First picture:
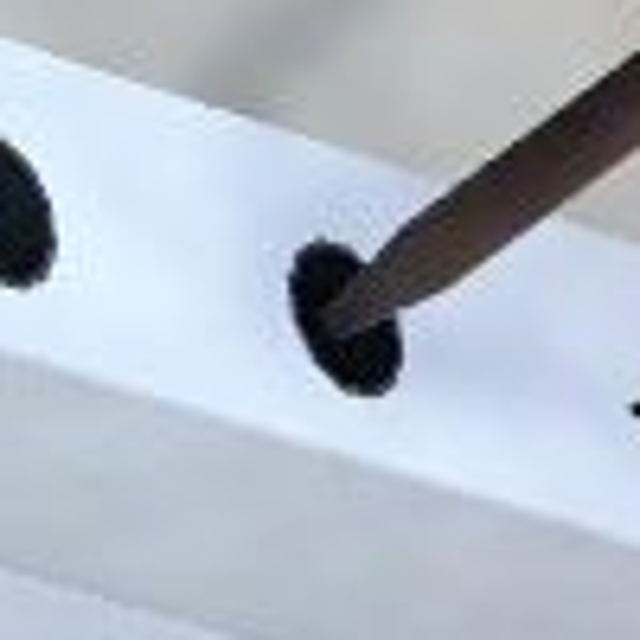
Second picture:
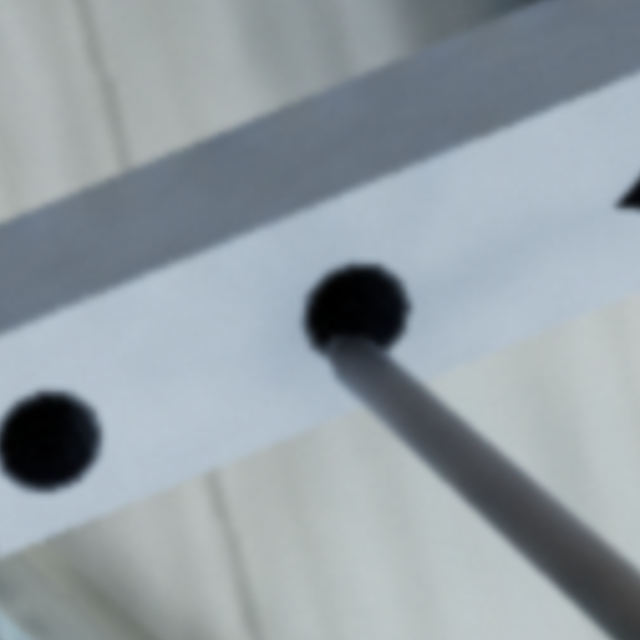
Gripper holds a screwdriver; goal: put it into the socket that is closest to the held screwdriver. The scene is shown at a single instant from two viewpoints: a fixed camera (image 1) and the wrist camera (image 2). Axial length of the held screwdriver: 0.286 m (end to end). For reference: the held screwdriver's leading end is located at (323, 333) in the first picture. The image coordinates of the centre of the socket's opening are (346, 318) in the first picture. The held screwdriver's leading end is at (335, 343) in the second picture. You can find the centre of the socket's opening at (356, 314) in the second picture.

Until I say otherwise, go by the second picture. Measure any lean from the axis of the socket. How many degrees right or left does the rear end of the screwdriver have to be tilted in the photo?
3° right.
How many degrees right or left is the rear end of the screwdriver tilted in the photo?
3° left.
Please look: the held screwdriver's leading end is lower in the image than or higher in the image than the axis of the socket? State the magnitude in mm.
3 mm lower
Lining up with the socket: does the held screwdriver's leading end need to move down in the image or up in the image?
Up
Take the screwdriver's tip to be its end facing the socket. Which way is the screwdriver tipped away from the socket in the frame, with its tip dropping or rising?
dropping
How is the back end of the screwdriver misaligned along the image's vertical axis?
Tilted up
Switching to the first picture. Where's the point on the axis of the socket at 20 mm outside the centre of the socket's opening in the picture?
(589, 203)
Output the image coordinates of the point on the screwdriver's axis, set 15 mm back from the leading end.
(498, 203)
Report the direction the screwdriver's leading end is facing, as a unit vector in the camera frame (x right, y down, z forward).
[-0.69, 0.51, 0.51]
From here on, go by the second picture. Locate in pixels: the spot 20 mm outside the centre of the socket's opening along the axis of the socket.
(420, 401)
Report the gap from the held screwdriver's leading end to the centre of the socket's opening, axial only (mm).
0
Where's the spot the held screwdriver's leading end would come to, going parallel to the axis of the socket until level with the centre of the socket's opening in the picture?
(334, 341)
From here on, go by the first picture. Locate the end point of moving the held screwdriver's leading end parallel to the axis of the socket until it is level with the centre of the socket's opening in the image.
(318, 335)
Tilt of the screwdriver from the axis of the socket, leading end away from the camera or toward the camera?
Toward
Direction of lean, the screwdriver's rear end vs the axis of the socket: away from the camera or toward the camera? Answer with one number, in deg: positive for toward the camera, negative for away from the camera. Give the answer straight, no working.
-7
